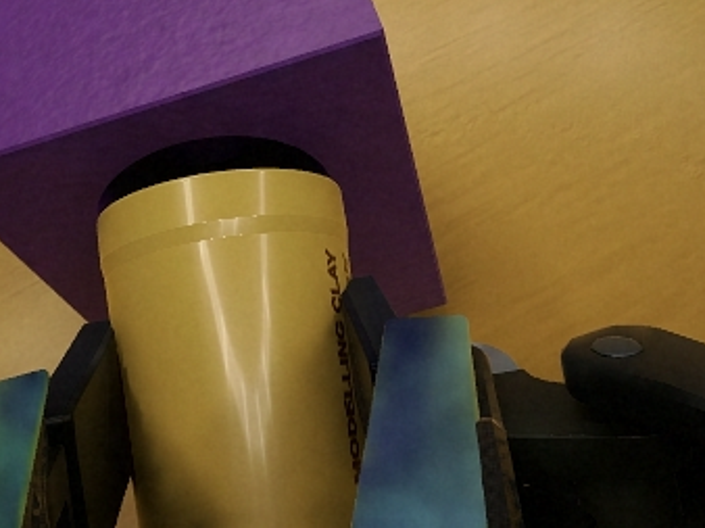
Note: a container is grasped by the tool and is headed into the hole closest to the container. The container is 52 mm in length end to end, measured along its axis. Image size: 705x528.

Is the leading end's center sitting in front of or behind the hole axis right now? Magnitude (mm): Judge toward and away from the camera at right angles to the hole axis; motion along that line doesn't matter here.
in front, 11 mm
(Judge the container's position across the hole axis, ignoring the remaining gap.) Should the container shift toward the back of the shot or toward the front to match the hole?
Toward the back
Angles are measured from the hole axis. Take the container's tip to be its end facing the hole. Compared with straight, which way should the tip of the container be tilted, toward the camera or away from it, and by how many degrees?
Away from the camera, 17°
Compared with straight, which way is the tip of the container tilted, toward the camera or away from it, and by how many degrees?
Toward the camera, 17°
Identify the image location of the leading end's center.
(221, 210)
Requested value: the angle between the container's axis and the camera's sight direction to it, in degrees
74°
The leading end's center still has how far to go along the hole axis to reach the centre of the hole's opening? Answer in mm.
7 mm
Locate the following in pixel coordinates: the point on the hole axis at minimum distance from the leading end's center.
(222, 242)
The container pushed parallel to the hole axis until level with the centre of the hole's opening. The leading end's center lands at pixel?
(216, 180)
